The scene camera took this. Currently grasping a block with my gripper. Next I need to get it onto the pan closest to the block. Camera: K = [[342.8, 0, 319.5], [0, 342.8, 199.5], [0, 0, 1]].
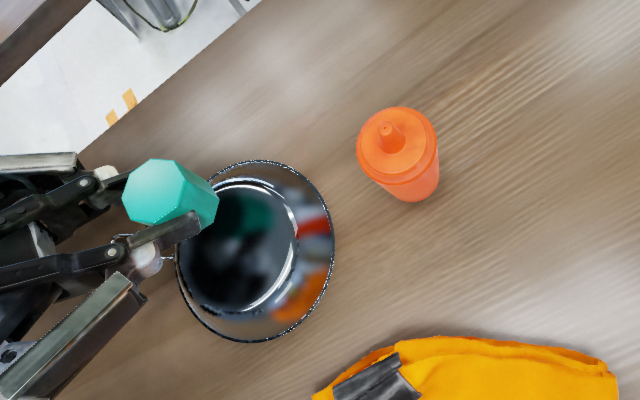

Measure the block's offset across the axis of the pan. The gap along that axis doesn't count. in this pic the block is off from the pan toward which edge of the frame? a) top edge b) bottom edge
a
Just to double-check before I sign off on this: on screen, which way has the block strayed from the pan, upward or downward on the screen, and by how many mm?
Upward, 21 mm
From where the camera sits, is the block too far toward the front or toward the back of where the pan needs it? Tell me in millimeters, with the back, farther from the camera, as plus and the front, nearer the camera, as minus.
+23 mm
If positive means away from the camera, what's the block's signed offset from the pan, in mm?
+23 mm
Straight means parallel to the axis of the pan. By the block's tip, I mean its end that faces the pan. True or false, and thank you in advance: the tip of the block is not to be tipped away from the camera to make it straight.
True
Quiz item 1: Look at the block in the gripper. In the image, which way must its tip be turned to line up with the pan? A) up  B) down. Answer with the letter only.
A
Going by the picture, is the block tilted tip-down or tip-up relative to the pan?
tip-down
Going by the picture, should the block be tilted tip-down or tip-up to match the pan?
tip-up
